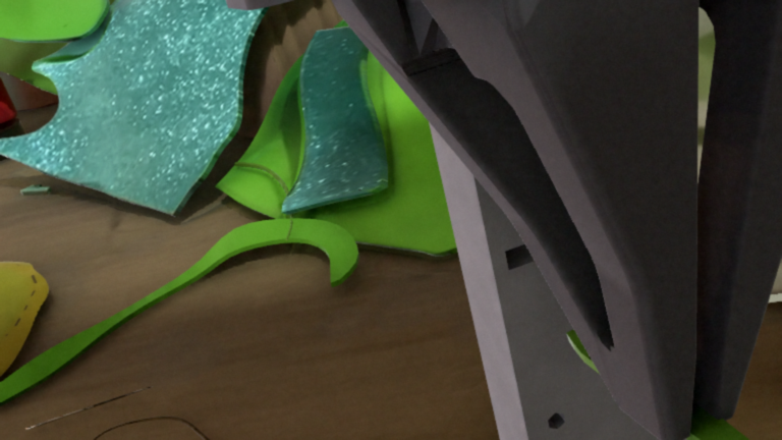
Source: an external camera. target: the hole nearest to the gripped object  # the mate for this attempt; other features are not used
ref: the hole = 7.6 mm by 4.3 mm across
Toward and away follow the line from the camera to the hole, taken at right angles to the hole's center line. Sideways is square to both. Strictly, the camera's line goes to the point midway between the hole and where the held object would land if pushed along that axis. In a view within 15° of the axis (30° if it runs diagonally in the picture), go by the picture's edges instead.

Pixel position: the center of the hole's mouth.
x=525, y=254
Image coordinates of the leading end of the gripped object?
x=572, y=334
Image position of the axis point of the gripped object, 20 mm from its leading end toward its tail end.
x=640, y=380
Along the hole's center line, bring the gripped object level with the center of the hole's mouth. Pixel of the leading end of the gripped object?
x=519, y=281
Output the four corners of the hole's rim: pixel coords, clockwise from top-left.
x=505, y=251, x=541, y=238, x=544, y=257, x=508, y=270
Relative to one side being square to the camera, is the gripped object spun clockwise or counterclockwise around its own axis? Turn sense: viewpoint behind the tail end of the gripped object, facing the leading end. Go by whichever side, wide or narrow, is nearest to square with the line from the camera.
Clockwise
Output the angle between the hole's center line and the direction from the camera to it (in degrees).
35
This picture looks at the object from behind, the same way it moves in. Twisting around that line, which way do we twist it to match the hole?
Clockwise.
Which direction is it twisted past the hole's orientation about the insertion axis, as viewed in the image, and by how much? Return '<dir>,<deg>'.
counterclockwise,6
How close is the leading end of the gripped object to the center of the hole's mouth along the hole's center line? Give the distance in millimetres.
22.3 mm
